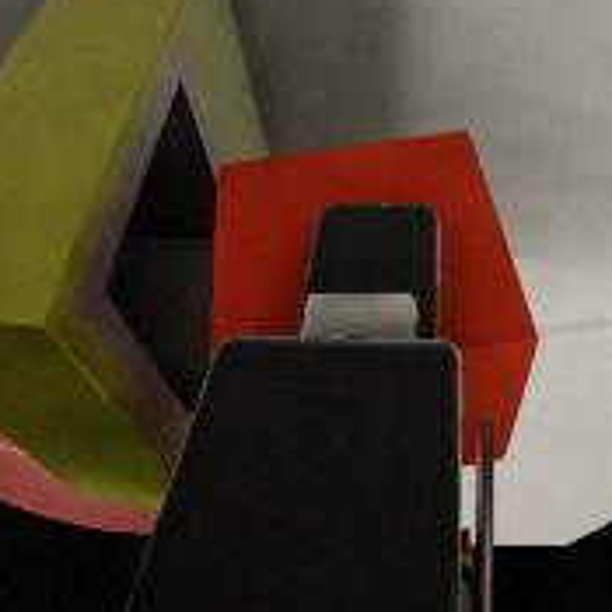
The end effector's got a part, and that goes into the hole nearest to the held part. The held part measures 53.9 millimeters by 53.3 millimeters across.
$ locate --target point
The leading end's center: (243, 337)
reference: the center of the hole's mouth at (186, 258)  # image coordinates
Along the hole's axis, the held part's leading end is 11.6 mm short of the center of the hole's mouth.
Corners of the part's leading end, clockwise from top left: (217, 163), (263, 307), (270, 492), (210, 386)
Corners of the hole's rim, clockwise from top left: (181, 78), (236, 238), (197, 424), (104, 290)
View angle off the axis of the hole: 69°
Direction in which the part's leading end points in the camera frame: [-0.99, 0.14, 0.02]
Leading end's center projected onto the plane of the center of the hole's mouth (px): (193, 335)
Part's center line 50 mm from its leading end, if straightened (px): (477, 339)
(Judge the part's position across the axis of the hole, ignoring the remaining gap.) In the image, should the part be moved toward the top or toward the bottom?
Top
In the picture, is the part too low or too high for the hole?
It's too low in the picture.
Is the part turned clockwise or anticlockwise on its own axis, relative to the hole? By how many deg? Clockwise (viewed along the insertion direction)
Clockwise, 2°
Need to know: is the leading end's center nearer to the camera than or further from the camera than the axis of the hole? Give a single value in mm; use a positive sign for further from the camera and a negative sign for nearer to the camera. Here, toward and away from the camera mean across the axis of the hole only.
5.3
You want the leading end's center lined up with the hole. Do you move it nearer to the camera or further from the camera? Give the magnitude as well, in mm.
Nearer, 5.3 mm
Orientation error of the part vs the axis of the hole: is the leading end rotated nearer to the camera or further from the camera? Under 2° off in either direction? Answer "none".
Nearer
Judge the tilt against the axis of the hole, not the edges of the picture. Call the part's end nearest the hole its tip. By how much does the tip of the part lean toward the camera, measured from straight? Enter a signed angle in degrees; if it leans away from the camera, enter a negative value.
6°
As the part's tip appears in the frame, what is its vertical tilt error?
Tip tilted down
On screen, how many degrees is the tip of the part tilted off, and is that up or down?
8°, down
